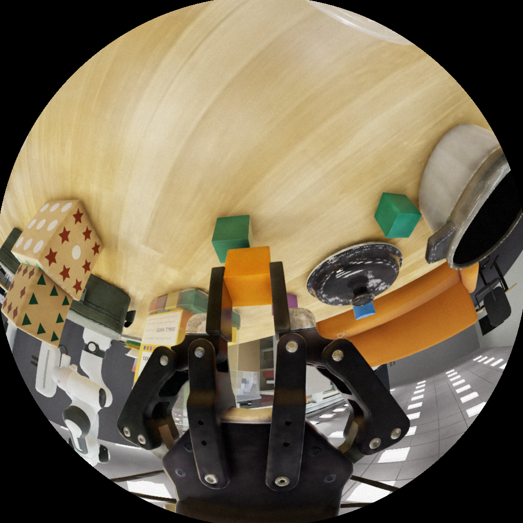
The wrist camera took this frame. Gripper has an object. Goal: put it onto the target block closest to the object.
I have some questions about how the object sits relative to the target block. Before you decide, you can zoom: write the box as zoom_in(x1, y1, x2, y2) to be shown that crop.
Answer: zoom_in(190, 170, 320, 300)
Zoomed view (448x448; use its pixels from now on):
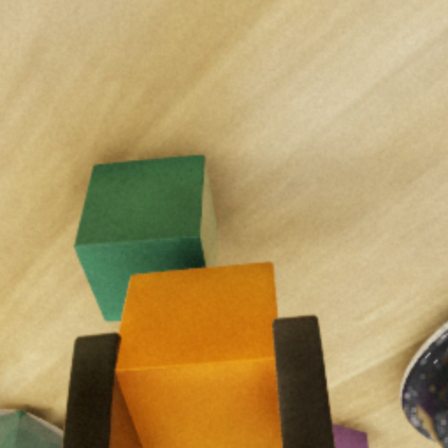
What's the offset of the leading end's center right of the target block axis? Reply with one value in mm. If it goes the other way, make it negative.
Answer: 13.1
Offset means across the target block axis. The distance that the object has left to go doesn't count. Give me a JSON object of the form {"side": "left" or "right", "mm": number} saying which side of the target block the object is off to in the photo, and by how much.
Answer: {"side": "right", "mm": 13.1}
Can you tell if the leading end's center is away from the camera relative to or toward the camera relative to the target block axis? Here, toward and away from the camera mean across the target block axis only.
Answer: toward
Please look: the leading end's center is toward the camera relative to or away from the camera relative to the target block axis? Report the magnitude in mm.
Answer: toward, 3.7 mm
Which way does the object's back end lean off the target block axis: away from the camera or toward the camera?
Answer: toward
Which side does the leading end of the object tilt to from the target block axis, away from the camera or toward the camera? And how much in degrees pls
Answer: away, 14 degrees
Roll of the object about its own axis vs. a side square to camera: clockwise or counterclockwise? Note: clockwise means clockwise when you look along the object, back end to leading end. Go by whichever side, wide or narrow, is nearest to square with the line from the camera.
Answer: counterclockwise
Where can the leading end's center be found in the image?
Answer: (210, 321)
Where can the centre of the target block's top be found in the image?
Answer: (147, 284)
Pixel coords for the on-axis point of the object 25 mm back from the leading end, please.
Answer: (206, 420)
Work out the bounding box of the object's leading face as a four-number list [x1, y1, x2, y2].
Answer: [130, 259, 282, 375]
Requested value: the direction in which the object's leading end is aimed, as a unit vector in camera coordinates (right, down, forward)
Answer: [-0.01, -0.64, 0.77]
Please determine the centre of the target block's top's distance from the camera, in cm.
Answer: 13.1 cm
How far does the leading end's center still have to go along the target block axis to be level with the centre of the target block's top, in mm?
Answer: 11.1 mm
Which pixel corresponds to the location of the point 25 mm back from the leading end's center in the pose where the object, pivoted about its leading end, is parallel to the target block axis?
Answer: (207, 440)
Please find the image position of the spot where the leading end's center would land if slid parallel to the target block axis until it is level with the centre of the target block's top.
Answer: (212, 277)
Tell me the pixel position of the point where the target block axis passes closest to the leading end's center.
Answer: (142, 328)
